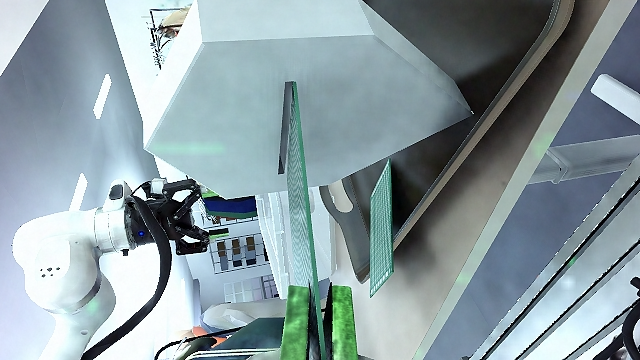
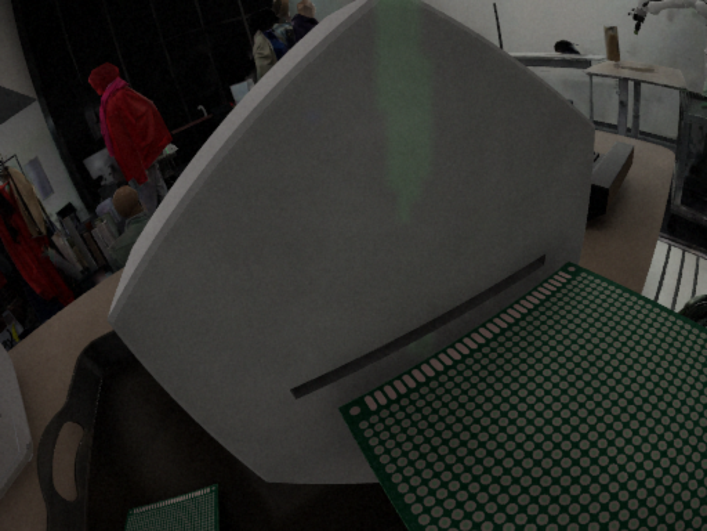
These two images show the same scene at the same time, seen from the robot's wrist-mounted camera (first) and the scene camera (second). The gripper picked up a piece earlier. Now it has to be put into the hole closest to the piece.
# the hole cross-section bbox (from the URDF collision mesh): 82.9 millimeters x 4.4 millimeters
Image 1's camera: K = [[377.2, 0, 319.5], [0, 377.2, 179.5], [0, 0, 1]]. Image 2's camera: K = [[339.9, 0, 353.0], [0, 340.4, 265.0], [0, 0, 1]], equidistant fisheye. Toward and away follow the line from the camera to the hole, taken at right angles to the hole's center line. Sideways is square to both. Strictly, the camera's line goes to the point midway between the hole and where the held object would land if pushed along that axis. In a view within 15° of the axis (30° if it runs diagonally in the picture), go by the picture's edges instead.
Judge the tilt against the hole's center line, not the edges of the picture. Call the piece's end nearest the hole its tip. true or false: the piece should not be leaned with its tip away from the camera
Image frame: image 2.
true
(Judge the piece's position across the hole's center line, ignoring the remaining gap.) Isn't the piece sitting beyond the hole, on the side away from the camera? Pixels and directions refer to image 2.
Yes
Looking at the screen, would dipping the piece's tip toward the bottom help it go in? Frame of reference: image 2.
No
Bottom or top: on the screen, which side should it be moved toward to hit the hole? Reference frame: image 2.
bottom
